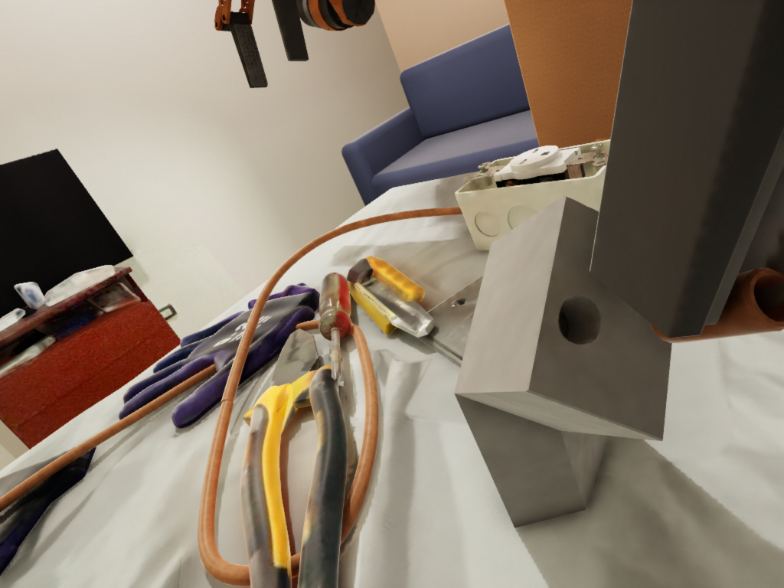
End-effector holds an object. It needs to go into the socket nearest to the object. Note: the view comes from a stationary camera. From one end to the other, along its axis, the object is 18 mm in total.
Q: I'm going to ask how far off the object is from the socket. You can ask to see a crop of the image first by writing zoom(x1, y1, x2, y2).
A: zoom(434, 120, 784, 470)
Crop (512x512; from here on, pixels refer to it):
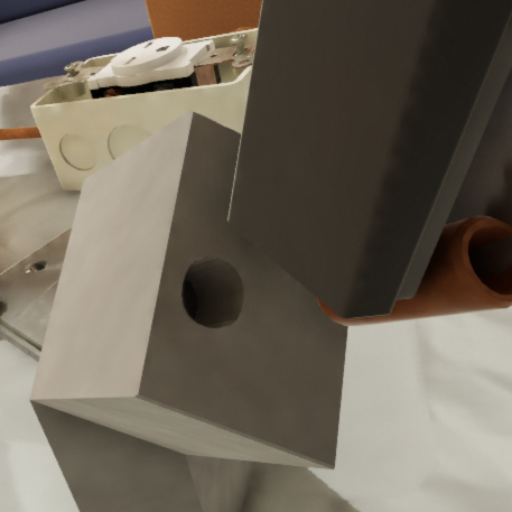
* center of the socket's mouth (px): (212, 292)
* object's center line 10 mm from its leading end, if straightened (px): (429, 273)
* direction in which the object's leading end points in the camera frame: [-0.17, 0.21, 0.96]
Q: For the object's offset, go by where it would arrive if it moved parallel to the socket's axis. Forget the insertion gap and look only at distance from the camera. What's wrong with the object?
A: Too close to the camera.
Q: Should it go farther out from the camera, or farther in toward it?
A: Farther out from the camera, 2 mm.
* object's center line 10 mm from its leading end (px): (420, 274)
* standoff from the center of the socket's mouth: 22 mm
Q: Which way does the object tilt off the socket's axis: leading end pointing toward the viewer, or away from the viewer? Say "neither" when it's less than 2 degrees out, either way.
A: away
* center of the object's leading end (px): (342, 290)
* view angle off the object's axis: 43 degrees
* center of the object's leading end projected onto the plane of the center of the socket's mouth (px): (211, 315)
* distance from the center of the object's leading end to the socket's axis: 4 mm
